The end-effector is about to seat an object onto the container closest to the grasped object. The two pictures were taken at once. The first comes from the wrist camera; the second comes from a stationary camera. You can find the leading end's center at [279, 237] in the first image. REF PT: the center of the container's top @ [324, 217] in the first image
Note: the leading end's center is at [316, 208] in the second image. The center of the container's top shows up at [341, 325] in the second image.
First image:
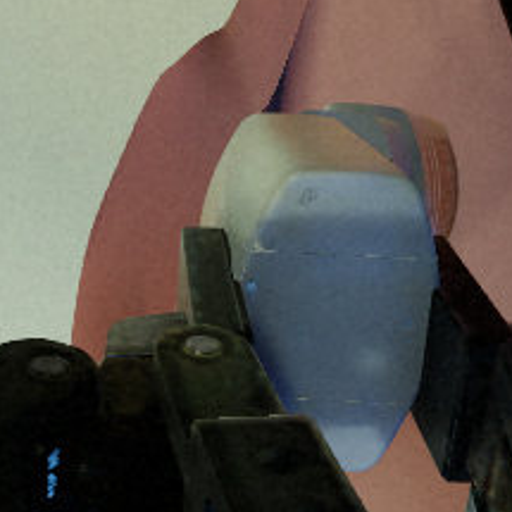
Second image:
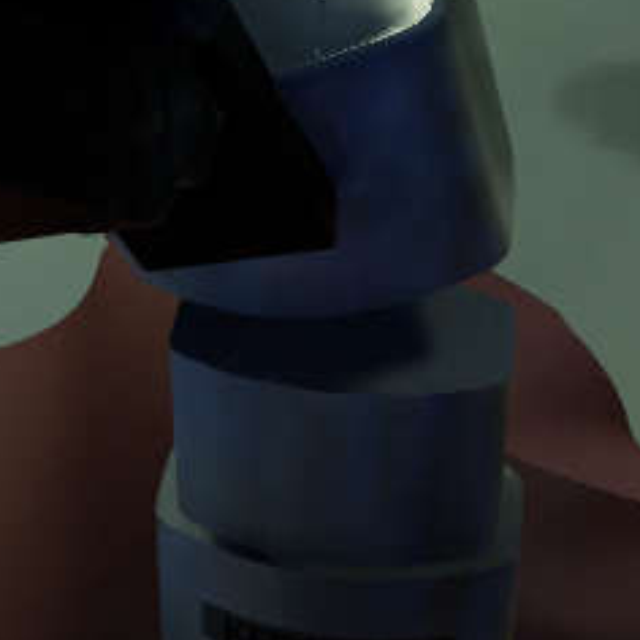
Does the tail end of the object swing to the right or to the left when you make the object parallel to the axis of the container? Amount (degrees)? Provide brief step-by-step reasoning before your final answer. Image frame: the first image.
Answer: Leading end at [279, 237]
30 mm back along its center line: [312, 295]
If it were straight, that would be at [231, 250]
The difference has a component of 76.4 px to the right
At about 6.33 px/mm, that's 76.4 / 6.33 = 12.1 mm
Its tail end leans asin(12.1 / 30) = 24° that way, so its leading end points to the left
Final answer: Left, 24 deg

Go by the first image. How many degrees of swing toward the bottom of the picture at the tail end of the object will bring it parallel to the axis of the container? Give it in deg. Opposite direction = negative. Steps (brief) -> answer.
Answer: Leading end at [279, 237]
30 mm back along its center line: [312, 295]
If it were straight, that would be at [231, 250]
The difference has a component of 42.8 px toward the bottom of the picture
At about 6.4 px/mm, that's 42.8 / 6.4 = 6.7 mm
Its tail end leans asin(6.7 / 30) = 13° that way, so its leading end points toward the top of the picture
Final answer: -13

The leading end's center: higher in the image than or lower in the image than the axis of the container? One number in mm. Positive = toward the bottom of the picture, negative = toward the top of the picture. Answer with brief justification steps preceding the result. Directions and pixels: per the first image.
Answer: Leading end at [279, 237], container at [324, 217]
Gap along the axis ≈ 13.2 mm
Pushed straight on, it lands at [297, 232]
Its miss has a component of 16.5 px toward the bottom of the picture
Scale that way ≈ 5.21 px/mm
Offset = 16.5 / 5.21 = 3.2 mm
Final answer: 3.2

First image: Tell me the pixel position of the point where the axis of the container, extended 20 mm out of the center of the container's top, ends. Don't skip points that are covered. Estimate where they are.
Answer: [300, 223]

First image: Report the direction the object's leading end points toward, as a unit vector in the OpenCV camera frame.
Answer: [0.00, -0.31, 0.95]

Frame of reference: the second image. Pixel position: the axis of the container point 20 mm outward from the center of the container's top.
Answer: [344, 185]

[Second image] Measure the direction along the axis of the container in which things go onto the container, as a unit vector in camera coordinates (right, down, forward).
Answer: [0.09, 0.84, 0.54]

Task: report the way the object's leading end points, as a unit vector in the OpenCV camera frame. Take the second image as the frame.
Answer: [0.37, 0.53, 0.76]

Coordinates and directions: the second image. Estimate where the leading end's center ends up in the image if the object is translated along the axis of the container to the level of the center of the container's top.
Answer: [315, 298]
